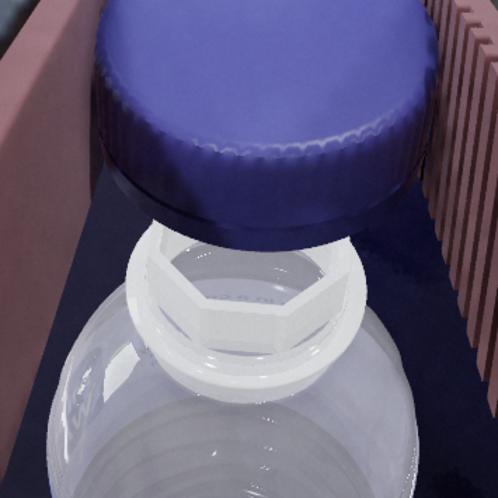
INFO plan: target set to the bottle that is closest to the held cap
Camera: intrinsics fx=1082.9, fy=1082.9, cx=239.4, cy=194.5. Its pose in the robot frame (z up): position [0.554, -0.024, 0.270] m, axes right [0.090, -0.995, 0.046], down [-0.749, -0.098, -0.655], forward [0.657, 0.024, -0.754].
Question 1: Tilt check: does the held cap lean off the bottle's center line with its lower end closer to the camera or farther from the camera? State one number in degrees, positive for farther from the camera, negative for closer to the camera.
0

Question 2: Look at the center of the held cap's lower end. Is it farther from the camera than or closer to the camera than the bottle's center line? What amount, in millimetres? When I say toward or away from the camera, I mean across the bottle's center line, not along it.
10.2 mm closer

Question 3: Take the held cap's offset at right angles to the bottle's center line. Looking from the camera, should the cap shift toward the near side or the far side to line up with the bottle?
Far side

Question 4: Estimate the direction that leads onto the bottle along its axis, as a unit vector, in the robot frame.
[0.00, 0.00, -1.00]

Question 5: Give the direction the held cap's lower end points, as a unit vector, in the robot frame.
[0.00, -0.02, -1.00]

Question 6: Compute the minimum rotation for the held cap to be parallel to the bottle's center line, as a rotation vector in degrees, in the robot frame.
[1, 0, 0]

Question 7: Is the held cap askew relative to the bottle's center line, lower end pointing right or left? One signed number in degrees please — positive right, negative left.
+1
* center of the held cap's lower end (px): x=262, y=124
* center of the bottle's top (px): x=250, y=231
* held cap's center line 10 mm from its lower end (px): x=267, y=45
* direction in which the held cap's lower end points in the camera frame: [-0.02, 0.66, 0.75]
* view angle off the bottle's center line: 39 degrees
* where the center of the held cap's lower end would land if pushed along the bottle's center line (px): x=247, y=298
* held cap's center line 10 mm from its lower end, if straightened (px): x=269, y=45
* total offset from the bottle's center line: 10.2 mm
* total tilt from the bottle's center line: 1 degree
